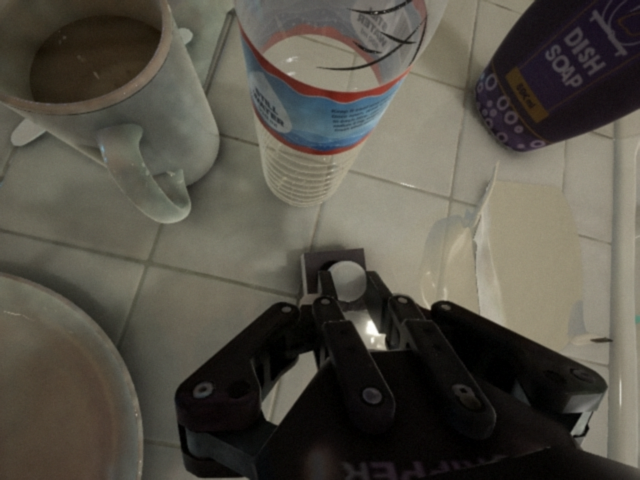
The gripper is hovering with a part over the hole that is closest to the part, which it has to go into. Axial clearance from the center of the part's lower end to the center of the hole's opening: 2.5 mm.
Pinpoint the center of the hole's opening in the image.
[335, 279]
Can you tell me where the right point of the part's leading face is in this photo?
[363, 280]
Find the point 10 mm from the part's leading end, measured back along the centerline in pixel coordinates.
[347, 280]
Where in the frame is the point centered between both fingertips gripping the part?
[345, 285]
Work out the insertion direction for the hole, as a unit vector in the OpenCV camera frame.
[-0.14, 0.15, 0.98]
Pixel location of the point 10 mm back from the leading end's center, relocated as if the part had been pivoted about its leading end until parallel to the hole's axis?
[347, 280]
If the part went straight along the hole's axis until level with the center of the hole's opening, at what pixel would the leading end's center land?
[343, 280]
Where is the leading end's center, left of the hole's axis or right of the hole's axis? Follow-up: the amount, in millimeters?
Right, 5 mm
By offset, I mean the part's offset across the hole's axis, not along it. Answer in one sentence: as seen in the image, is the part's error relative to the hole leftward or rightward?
Its error is rightward.
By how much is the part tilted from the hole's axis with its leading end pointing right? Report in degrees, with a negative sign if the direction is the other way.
2
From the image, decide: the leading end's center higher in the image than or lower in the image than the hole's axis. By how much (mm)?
Lower, 1 mm
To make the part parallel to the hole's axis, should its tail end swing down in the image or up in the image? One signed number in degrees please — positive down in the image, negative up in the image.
0
